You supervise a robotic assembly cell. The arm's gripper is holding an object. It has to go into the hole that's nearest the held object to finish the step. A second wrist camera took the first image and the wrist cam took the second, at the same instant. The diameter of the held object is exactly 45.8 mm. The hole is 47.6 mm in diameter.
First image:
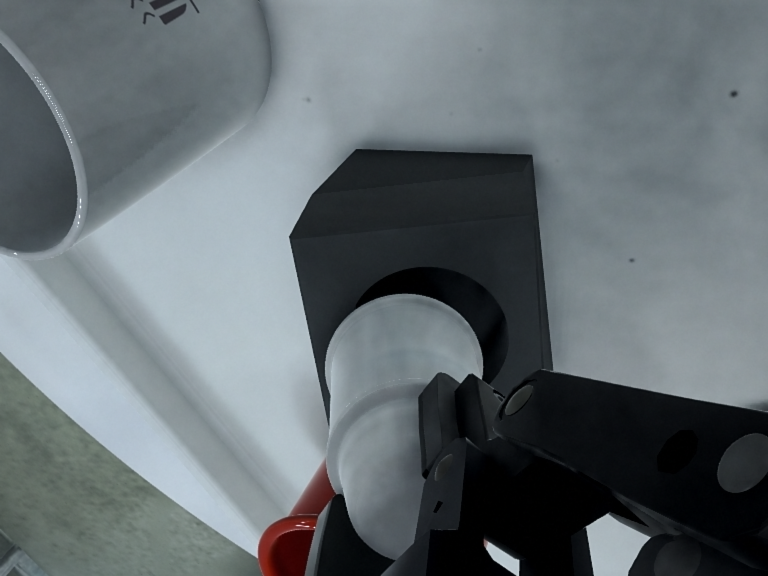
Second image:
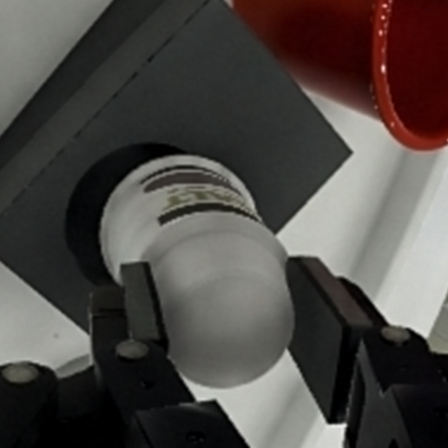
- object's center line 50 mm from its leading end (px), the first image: (412, 461)
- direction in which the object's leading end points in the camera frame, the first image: [-0.02, -0.33, 0.94]
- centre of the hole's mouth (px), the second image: (145, 222)
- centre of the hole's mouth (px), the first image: (427, 340)
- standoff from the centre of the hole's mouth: 6 mm
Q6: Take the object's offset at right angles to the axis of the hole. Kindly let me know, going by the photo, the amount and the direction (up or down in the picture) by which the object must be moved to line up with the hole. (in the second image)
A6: Up, 2 mm
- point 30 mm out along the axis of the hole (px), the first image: (424, 398)
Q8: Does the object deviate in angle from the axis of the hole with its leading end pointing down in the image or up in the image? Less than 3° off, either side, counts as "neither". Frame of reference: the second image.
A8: neither
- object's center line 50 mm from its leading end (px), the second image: (213, 299)
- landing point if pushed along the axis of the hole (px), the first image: (405, 356)
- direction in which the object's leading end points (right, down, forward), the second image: [-0.02, -0.31, 0.95]
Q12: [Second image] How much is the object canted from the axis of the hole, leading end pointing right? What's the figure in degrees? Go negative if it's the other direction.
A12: +8.5
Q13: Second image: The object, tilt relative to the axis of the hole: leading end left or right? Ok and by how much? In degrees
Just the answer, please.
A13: right, 8.5°
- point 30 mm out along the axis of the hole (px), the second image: (175, 257)
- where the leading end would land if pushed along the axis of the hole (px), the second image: (173, 226)
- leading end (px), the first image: (403, 366)
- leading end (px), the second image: (179, 232)
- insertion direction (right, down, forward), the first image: [0.08, -0.43, 0.90]
